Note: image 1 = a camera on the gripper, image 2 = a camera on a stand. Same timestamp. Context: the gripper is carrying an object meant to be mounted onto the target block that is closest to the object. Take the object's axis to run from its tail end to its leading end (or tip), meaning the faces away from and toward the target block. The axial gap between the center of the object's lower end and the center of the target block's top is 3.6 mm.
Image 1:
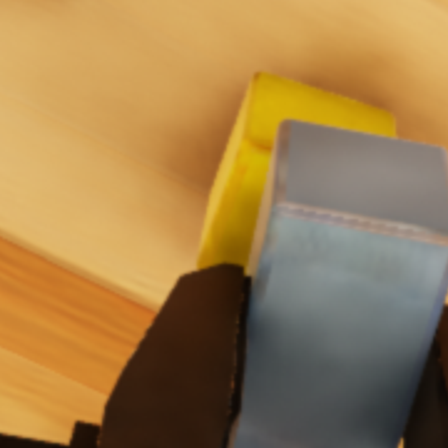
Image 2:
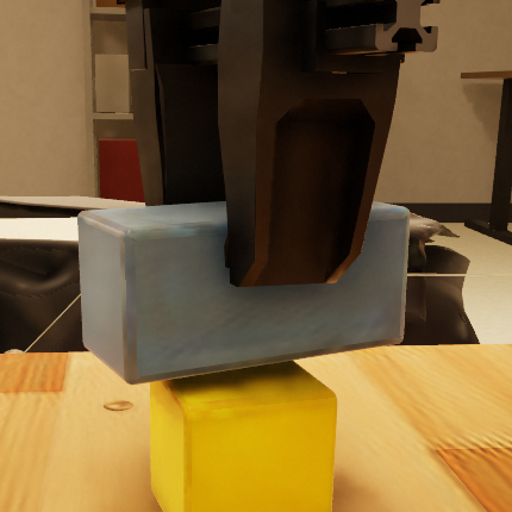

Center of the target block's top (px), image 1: (294, 234)
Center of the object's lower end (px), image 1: (328, 274)
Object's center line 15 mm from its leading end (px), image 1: (328, 326)
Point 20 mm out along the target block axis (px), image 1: (289, 303)
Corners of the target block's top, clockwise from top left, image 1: (243, 141), (402, 191), (341, 321), (193, 275)
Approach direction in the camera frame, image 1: [0.07, -0.49, 0.87]
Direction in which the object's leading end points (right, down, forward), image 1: [0.06, -0.48, 0.88]
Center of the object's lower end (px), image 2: (243, 346)
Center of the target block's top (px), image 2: (239, 376)
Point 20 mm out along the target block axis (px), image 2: (241, 277)
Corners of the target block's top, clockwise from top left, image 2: (147, 360), (285, 349), (341, 393), (183, 408)
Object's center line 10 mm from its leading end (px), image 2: (243, 299)
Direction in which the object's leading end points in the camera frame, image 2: [0.01, 0.96, 0.28]
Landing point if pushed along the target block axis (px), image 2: (243, 363)
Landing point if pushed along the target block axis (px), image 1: (329, 262)
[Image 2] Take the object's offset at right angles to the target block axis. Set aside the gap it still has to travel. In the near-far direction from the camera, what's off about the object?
It's too far from the camera.
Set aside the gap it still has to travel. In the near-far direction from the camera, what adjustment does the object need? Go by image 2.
Move it nearer the camera.
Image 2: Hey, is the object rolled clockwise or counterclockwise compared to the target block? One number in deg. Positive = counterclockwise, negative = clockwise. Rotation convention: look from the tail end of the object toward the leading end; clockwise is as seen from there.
8
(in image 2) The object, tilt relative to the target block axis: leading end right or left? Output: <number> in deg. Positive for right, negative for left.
1
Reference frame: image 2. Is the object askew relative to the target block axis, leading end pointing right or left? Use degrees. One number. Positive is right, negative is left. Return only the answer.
1
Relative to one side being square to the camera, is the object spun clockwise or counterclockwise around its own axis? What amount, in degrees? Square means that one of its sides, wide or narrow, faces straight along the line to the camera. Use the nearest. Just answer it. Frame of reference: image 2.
26° counterclockwise
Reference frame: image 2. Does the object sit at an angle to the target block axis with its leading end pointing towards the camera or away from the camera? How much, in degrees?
0°
